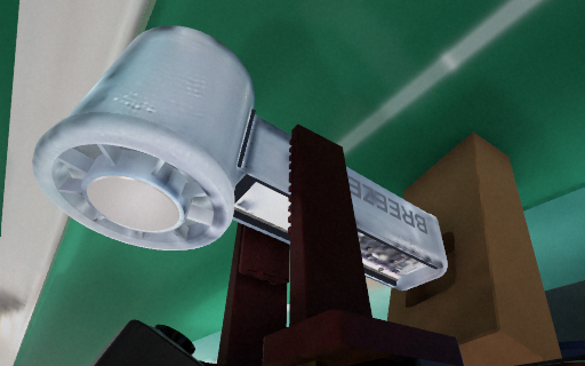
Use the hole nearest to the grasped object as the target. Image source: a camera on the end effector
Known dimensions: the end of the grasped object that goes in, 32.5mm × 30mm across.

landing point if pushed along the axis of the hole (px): (432,262)
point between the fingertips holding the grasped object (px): (290,167)
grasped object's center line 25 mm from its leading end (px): (379,234)
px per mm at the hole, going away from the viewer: 1.1

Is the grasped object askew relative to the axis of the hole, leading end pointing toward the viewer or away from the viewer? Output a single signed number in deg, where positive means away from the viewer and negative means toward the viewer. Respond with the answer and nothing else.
18

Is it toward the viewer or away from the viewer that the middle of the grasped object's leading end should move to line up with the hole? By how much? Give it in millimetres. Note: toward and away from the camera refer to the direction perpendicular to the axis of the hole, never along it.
0.8 mm toward

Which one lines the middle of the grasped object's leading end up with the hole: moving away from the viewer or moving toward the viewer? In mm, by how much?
0.8 mm toward
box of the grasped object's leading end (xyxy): [390, 212, 451, 294]
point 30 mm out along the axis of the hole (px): (379,235)
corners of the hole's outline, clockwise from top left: (409,256), (453,227), (456,285), (404,310)

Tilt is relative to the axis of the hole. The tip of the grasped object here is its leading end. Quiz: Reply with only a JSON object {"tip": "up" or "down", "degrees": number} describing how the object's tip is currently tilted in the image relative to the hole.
{"tip": "up", "degrees": 5}

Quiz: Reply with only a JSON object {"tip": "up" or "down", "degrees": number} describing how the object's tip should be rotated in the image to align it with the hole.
{"tip": "down", "degrees": 5}

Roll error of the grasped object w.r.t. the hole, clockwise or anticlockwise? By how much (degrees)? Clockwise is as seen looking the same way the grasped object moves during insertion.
1 degree clockwise
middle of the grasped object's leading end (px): (417,253)
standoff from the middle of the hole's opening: 9.1 mm
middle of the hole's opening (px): (429,268)
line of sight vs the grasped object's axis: 45 degrees
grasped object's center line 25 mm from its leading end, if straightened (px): (375,225)
